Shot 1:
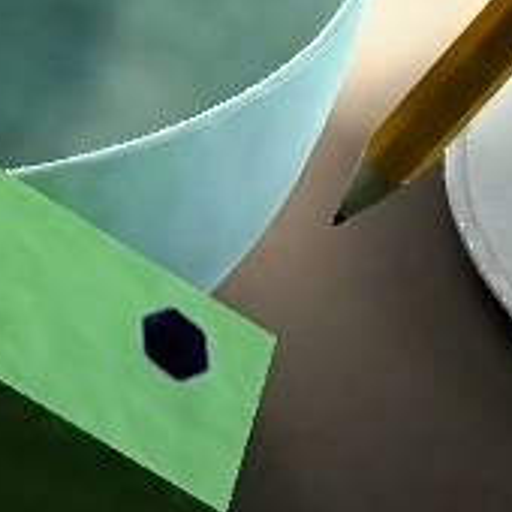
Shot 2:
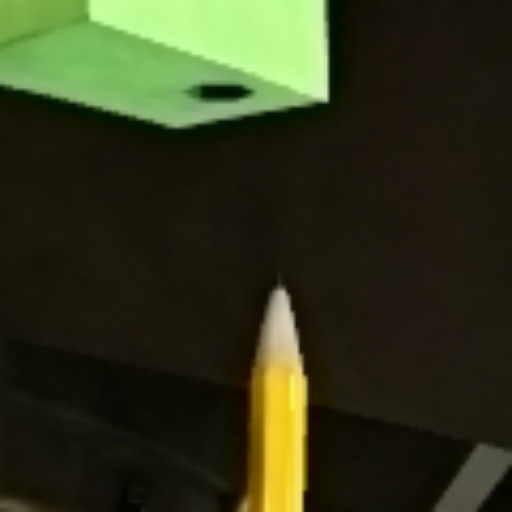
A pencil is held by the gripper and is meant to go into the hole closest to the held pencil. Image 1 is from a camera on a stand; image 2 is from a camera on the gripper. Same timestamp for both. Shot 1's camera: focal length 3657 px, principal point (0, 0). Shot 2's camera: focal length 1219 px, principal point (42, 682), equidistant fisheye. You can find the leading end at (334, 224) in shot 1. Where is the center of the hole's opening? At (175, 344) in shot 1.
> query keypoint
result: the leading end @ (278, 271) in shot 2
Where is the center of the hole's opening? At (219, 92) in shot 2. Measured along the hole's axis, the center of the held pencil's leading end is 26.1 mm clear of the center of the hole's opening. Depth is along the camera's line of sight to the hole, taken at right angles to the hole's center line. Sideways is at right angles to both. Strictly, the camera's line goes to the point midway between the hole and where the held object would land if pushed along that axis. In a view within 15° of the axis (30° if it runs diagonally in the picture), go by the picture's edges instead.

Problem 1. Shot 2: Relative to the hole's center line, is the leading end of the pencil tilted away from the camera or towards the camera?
away
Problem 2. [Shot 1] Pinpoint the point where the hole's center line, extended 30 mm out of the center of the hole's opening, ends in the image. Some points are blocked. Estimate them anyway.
(308, 228)
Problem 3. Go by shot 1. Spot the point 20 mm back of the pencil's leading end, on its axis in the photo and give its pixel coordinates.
(419, 129)
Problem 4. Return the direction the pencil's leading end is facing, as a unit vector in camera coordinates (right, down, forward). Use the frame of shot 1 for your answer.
[-0.43, 0.59, 0.69]
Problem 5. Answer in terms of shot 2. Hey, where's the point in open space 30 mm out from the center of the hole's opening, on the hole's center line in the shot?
(221, 298)
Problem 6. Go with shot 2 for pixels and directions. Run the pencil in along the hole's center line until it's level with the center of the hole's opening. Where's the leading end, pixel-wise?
(276, 92)
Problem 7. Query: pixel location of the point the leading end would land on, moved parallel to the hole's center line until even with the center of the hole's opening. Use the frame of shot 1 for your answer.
(218, 323)
